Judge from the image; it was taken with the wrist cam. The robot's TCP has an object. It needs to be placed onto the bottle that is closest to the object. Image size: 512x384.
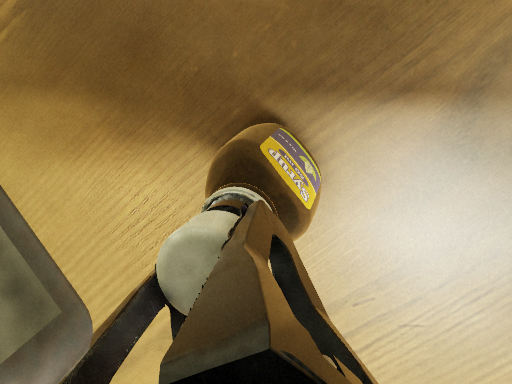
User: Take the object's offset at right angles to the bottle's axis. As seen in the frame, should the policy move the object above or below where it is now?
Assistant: Below
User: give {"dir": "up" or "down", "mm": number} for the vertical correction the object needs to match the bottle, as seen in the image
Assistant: {"dir": "down", "mm": 3}
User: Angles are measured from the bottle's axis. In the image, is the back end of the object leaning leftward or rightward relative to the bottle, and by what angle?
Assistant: Leftward, 3°
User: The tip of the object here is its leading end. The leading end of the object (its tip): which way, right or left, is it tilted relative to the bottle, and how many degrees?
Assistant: Right, 3°
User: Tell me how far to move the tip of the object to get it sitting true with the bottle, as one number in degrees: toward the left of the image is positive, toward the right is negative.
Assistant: 3°
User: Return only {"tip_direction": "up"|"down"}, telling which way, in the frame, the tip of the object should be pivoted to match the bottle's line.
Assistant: {"tip_direction": "up"}
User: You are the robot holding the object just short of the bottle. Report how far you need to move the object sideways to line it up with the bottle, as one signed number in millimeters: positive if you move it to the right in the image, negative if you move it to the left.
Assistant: -4 mm
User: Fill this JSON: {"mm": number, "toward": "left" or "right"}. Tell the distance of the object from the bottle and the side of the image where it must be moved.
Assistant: {"mm": 4, "toward": "left"}
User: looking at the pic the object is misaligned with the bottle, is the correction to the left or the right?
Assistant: to the left
